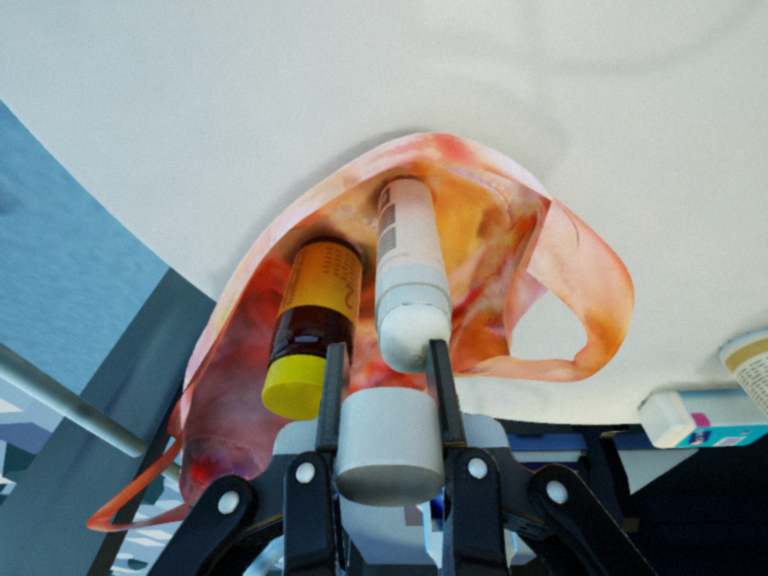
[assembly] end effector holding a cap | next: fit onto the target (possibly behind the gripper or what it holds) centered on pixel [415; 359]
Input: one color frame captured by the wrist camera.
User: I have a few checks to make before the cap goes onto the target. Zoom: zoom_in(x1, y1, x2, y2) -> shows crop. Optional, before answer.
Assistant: zoom_in(260, 340, 490, 570)
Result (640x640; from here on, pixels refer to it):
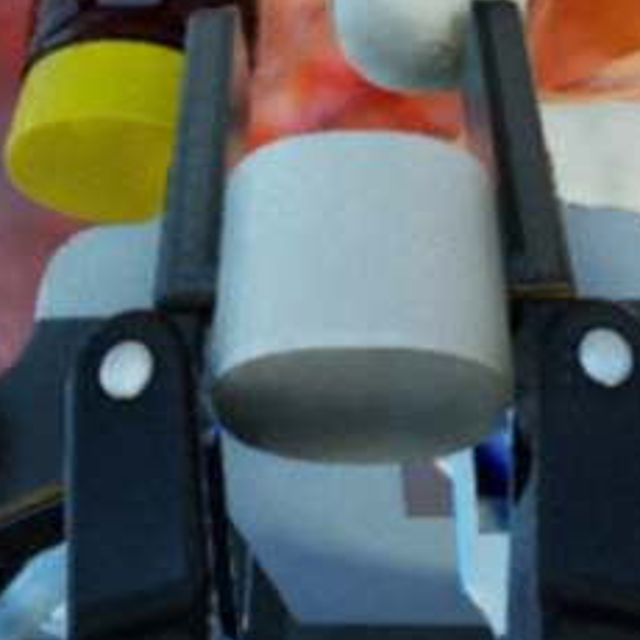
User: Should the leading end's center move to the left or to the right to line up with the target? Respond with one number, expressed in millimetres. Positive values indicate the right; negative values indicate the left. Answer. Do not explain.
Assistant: 9.8
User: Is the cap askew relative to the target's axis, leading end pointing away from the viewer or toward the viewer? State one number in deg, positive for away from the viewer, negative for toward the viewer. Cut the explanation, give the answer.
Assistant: -1
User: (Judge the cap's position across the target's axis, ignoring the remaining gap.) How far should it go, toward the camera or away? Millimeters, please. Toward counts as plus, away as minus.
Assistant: +1.8 mm
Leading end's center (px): (359, 220)
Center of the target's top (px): (432, 53)
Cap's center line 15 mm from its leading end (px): (360, 356)
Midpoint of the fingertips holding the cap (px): (354, 39)
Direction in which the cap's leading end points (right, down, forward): [0.00, -0.71, 0.70]
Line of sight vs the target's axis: 56°
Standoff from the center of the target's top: 22.1 mm
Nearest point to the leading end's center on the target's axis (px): (442, 212)
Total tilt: 1°
